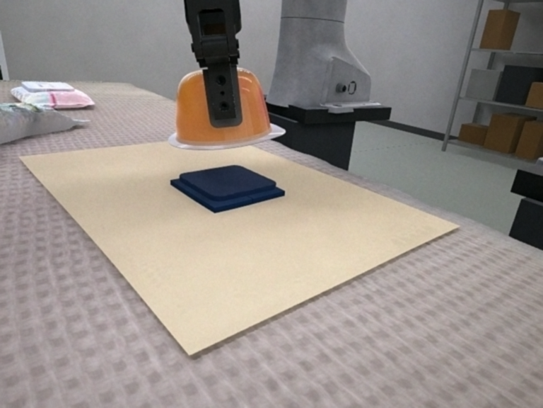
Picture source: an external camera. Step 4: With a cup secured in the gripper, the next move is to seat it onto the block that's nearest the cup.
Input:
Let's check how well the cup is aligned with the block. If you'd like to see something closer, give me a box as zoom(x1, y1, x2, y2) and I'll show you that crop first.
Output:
zoom(130, 90, 310, 270)
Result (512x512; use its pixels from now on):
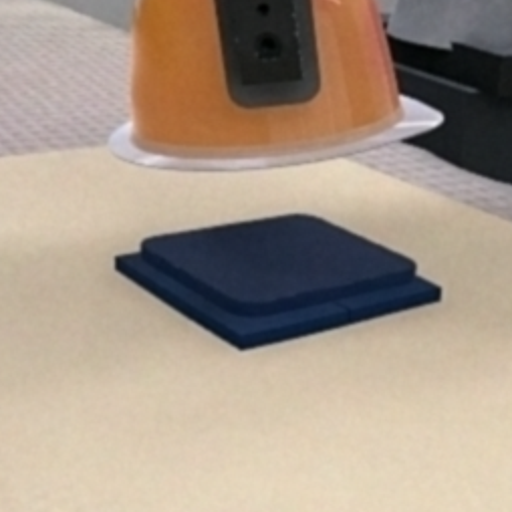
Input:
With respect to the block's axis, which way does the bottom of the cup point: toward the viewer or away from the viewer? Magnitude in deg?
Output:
away, 0.8°
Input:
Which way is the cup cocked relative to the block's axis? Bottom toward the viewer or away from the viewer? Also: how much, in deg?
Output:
away, 0.8°
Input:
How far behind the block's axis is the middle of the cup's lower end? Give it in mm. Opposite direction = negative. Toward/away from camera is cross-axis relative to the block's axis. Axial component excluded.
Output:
10.6
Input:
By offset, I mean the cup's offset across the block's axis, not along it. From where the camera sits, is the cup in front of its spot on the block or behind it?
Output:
behind
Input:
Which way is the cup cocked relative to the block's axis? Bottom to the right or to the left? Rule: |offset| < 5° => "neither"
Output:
right
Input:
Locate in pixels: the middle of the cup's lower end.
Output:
(277, 126)
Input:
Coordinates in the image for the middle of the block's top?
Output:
(278, 252)
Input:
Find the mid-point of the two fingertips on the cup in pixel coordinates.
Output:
(278, 73)
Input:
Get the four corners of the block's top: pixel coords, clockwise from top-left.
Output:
(128, 239), (305, 210), (429, 265), (243, 306)
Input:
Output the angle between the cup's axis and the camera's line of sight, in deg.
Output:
76.9°
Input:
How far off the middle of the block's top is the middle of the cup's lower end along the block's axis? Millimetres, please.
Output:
32.9 mm
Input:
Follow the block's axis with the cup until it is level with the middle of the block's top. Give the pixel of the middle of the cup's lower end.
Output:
(274, 239)
